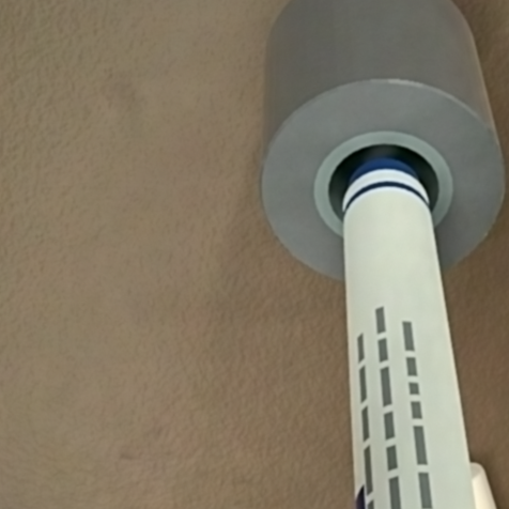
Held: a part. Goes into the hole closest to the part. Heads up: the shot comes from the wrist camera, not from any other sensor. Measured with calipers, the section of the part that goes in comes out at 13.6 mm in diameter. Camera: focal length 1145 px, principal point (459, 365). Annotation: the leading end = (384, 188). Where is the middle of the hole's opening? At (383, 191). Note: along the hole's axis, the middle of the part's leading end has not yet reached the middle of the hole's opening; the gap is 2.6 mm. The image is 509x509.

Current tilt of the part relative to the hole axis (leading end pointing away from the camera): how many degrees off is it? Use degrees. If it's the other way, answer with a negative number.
1
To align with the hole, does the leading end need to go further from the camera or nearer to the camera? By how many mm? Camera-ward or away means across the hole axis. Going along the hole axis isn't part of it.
Further, 2.5 mm
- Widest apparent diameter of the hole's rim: 111 px
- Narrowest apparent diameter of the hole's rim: 92 px
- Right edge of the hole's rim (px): (439, 186)
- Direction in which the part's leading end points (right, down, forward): [-0.10, -0.67, 0.74]
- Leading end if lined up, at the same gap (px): (384, 201)
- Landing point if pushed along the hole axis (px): (383, 178)
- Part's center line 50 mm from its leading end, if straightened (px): (406, 408)
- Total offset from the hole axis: 2.5 mm
